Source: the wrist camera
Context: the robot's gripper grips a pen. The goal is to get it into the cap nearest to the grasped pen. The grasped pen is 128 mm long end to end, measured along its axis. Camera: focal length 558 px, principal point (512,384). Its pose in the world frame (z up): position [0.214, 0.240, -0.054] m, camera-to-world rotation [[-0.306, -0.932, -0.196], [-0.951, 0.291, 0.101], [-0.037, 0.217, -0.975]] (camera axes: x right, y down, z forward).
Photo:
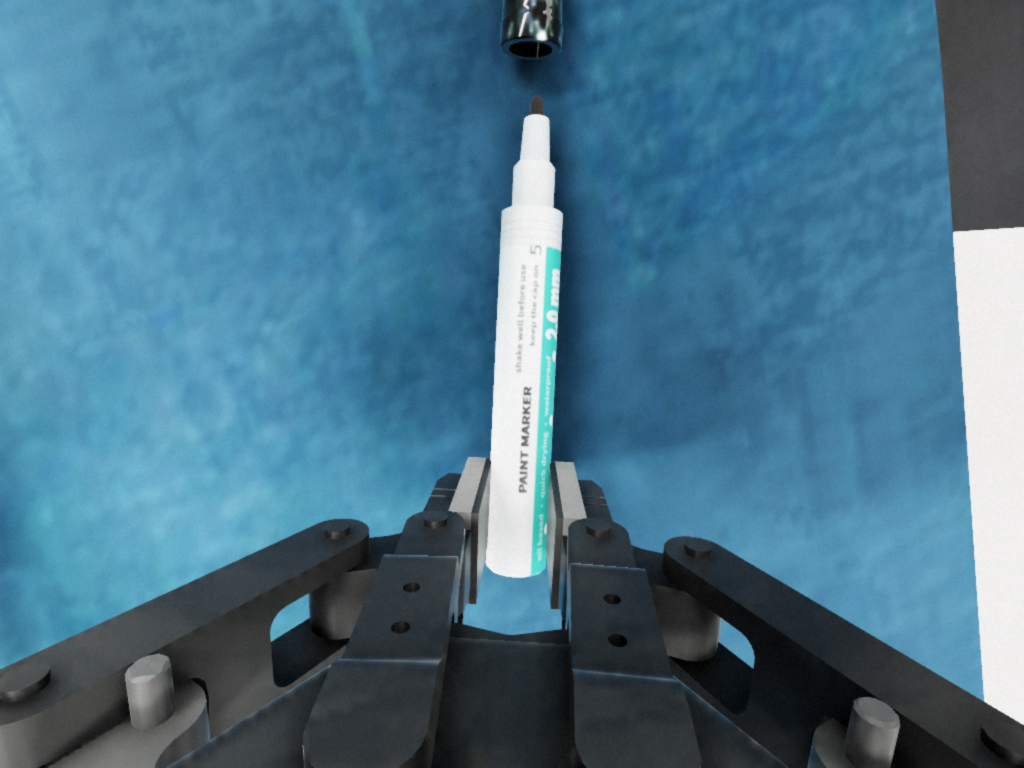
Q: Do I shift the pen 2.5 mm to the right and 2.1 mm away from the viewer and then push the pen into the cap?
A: Not yet. That move goes the wrong way. Tilt the pen's back end 11° away from the viewer, pivoting on its leading end. Move the pen 2.5 mm to the left and 2.1 mm away from the viewer. Then slide it straight in.
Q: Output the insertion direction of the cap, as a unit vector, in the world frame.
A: [0.94, -0.35, 0.00]
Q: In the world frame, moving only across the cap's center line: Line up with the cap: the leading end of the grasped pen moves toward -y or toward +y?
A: +y
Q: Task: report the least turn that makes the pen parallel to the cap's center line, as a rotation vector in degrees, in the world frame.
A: [-4, -11, 0]
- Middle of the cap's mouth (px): (530,49)
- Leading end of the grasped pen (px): (537,95)
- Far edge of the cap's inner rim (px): (530,57)
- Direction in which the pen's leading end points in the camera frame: [0.05, -1.00, -0.02]
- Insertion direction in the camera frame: [0.04, -0.98, -0.22]
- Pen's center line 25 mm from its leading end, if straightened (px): (532,193)
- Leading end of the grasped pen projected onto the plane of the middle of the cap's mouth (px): (540,47)
